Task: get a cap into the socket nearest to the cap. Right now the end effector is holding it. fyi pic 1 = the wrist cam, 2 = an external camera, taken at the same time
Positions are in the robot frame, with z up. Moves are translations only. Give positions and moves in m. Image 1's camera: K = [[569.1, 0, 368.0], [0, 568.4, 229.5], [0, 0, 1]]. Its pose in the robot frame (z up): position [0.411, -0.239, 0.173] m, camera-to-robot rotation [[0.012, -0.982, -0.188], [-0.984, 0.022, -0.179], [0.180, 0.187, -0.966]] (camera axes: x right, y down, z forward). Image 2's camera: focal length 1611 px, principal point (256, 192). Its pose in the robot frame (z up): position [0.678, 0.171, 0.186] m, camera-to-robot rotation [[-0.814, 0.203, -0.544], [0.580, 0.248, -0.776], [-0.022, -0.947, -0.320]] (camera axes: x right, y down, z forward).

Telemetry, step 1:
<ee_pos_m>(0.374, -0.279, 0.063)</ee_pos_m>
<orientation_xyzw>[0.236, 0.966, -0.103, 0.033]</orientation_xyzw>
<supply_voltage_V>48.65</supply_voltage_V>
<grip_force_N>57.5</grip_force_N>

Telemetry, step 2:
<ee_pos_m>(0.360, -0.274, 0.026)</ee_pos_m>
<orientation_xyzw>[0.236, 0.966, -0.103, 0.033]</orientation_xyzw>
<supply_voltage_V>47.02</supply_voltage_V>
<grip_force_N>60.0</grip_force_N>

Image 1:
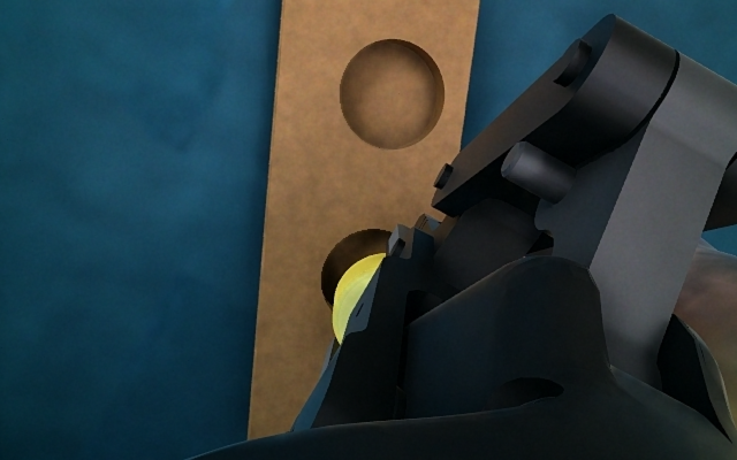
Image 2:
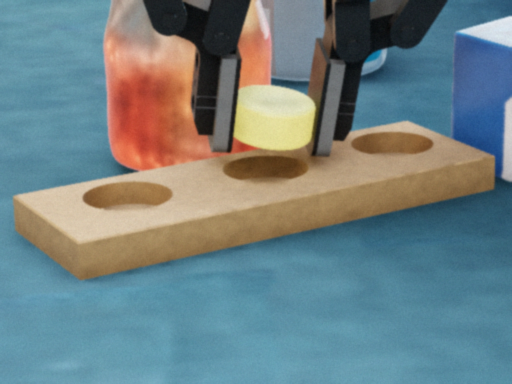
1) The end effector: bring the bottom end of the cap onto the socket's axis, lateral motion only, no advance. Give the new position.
(0.363, -0.272, 0.026)
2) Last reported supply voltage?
47.02 V
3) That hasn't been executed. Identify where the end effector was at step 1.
(0.374, -0.279, 0.063)
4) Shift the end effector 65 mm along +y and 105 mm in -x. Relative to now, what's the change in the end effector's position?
(-0.105, 0.065, 0.000)
